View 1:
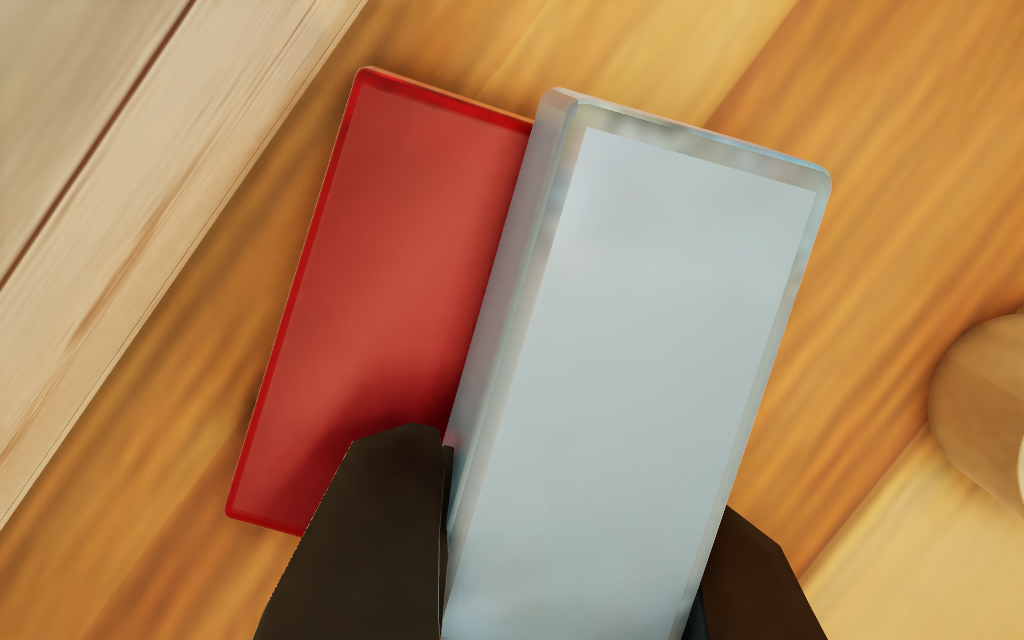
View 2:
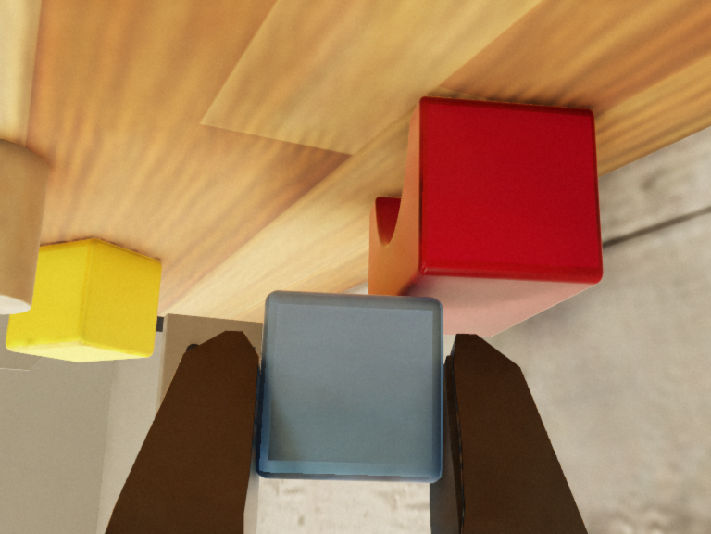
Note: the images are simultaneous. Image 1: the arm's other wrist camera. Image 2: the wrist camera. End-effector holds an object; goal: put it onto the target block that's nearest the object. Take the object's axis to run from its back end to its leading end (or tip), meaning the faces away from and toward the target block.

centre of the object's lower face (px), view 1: [583, 349]
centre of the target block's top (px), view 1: [399, 336]
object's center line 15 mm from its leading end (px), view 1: [602, 381]
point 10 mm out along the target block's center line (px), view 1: [398, 356]
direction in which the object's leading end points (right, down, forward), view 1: [-0.09, -0.22, 0.97]
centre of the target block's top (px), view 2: [464, 312]
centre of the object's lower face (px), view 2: [344, 325]
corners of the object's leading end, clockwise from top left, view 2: [265, 286], [444, 294], [396, 350], [276, 345]
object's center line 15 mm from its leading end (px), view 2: [341, 403]
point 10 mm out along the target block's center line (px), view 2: [465, 365]
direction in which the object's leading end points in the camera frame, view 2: [0.03, -0.97, 0.26]
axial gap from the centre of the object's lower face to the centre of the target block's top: 2.3 mm
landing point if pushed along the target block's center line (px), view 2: [344, 313]
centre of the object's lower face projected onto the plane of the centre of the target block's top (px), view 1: [580, 344]
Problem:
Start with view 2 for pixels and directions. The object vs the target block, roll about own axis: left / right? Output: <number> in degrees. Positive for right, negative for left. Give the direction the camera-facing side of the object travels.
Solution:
-3
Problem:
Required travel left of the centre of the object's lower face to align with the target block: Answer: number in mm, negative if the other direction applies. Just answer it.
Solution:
-22.9
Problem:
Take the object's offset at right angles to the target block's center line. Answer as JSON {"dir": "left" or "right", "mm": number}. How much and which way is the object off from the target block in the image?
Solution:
{"dir": "left", "mm": 22.9}
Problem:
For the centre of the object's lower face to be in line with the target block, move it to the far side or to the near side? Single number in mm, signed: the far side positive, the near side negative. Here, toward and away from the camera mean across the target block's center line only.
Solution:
-1.9
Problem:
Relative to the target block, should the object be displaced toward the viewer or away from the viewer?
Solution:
Toward the viewer
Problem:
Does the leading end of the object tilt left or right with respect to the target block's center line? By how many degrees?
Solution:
0°
